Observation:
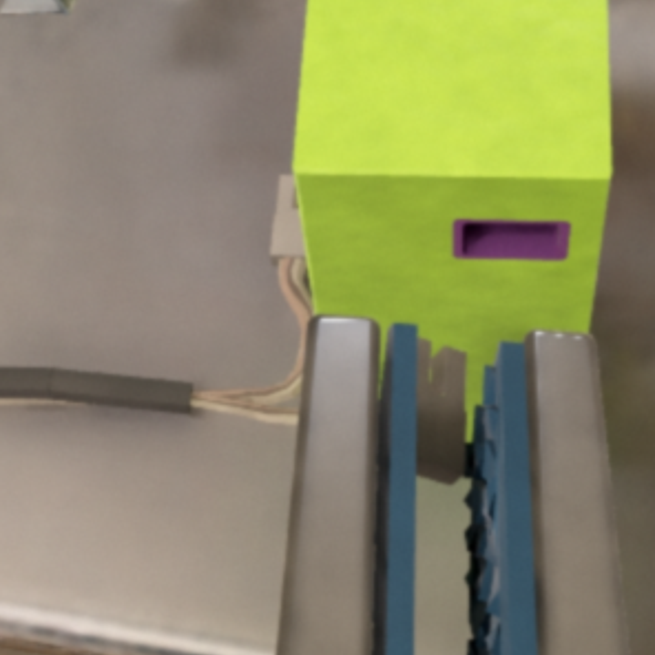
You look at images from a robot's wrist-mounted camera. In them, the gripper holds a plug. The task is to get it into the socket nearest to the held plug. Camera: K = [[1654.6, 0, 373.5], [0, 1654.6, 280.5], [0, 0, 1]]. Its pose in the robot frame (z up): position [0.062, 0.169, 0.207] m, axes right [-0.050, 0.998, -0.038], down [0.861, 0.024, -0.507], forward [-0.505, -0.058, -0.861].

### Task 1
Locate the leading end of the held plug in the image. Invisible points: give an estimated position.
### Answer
(431, 349)

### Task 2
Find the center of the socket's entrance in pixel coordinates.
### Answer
(510, 240)

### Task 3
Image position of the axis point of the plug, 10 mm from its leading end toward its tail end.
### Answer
(427, 440)

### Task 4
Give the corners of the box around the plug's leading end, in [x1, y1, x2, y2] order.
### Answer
[395, 332, 468, 366]

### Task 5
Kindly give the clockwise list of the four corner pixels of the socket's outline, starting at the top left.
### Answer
(462, 222), (560, 224), (557, 257), (462, 255)

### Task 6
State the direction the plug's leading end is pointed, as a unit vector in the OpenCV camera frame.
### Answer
[0.06, -0.82, 0.58]

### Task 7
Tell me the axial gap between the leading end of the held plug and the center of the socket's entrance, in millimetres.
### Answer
12 mm

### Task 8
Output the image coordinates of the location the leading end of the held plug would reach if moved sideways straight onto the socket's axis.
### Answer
(509, 351)

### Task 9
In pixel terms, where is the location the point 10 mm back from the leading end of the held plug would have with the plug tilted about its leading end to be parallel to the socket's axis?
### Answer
(427, 444)

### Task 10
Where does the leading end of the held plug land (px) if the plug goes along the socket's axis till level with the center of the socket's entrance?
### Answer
(435, 239)

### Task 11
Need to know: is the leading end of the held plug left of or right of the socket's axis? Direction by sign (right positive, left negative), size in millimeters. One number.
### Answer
-7

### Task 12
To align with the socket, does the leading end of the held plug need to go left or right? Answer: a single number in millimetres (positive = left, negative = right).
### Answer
-7

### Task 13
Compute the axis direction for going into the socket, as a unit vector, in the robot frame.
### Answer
[-1.00, 0.00, 0.00]

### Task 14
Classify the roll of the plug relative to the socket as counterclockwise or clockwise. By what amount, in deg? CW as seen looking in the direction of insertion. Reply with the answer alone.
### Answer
Clockwise, 29 deg

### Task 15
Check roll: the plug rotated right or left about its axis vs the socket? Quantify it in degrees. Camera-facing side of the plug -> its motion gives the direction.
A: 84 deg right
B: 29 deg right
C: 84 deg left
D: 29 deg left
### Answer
B

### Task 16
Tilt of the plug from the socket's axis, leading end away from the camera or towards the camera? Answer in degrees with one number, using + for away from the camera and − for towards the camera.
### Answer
5

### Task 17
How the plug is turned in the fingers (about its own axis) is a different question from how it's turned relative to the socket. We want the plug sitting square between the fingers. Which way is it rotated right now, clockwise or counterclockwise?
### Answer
Right now it's rotated clockwise, by 21°.

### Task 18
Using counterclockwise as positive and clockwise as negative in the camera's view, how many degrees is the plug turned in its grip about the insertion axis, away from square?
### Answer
-21°

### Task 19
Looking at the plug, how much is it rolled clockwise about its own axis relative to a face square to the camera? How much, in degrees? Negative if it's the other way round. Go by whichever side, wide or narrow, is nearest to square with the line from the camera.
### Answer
27
